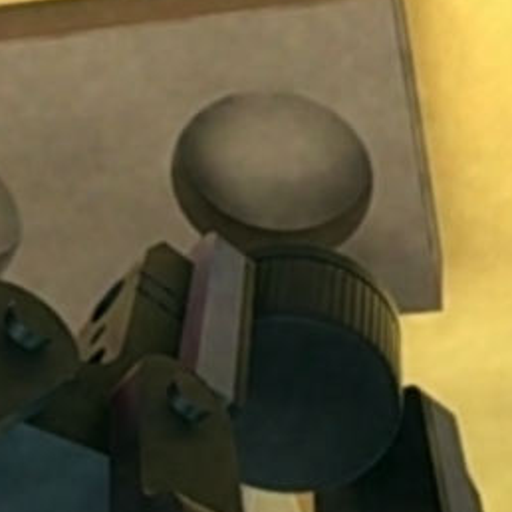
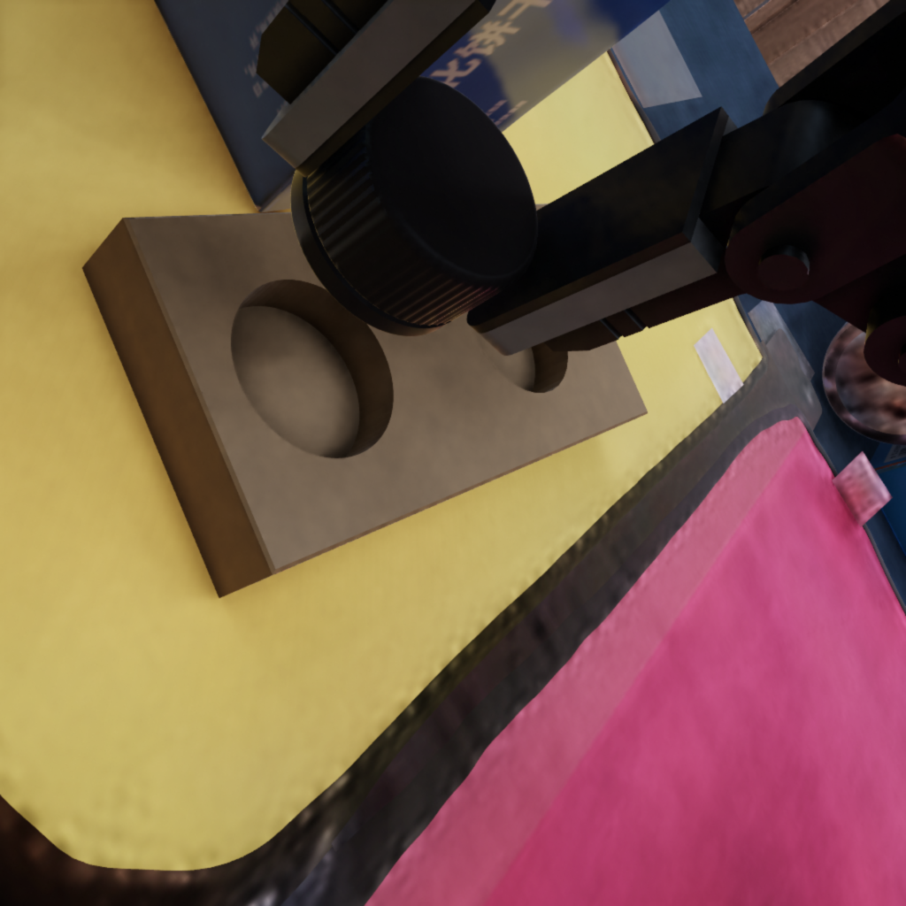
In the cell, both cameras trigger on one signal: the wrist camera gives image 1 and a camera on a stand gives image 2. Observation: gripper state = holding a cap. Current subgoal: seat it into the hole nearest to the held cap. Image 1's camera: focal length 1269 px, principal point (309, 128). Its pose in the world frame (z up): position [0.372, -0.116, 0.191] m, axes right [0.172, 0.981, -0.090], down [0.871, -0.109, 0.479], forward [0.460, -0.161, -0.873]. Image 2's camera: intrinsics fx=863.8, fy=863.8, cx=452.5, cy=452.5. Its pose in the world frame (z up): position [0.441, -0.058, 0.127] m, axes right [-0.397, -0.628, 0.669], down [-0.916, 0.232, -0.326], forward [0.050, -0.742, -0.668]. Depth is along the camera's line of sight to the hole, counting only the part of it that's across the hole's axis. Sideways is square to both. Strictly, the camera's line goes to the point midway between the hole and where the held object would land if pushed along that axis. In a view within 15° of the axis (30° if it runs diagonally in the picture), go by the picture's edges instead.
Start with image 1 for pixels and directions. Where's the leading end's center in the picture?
(294, 332)
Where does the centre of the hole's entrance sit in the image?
(271, 180)
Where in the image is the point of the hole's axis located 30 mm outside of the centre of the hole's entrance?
(246, 291)
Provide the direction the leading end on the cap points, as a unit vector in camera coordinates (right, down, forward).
[0.05, -0.44, 0.90]
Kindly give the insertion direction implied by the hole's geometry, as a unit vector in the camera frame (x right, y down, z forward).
[0.09, -0.48, 0.87]
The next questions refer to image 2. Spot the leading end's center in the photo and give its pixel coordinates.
(381, 238)
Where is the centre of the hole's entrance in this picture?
(317, 367)
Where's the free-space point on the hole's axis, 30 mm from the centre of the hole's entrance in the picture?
(434, 285)
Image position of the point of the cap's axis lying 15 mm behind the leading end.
(450, 185)
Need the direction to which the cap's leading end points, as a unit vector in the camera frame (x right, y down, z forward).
[-0.65, 0.28, 0.70]
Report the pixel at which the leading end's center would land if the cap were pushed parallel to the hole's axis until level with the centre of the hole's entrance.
(274, 324)
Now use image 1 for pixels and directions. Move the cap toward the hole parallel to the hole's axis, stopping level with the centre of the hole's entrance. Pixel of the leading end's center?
(312, 222)
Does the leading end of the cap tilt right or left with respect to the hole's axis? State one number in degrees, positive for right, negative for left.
-2
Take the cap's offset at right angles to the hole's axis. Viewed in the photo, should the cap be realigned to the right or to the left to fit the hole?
Left
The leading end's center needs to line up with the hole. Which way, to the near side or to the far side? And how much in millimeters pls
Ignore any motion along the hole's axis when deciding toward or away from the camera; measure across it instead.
Near side, 6.4 mm
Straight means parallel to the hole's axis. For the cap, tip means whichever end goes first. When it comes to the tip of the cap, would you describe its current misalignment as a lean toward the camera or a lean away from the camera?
Away
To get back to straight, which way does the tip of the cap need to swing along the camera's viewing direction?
Toward the camera
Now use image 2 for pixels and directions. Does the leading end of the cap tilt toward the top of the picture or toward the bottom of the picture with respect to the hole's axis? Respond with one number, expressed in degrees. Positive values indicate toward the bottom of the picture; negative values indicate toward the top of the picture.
-1
